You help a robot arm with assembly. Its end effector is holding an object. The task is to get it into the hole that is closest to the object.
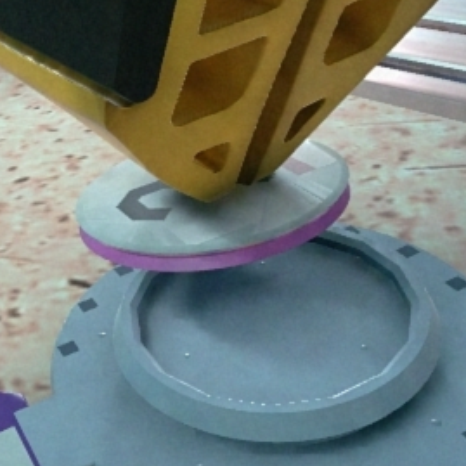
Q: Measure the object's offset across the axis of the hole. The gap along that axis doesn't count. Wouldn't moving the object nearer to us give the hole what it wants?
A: Yes
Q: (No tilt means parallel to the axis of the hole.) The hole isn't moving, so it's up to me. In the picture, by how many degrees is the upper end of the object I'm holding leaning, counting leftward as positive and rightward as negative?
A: 3.5°
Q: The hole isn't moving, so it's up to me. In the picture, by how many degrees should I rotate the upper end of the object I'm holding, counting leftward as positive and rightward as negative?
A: -3.5°
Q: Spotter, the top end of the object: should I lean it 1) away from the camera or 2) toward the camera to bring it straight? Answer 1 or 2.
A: 2
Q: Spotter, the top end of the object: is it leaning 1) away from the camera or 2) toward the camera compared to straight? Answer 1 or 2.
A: 1
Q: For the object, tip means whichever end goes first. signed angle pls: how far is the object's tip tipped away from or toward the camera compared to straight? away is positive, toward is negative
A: -6.1°
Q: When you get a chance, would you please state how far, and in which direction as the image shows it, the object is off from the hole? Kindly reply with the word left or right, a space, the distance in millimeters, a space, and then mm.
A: left 7.8 mm
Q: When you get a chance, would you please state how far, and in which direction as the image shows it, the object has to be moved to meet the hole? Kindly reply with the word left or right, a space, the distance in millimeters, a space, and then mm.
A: right 7.8 mm
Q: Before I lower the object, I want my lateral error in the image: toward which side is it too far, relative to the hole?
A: The left.
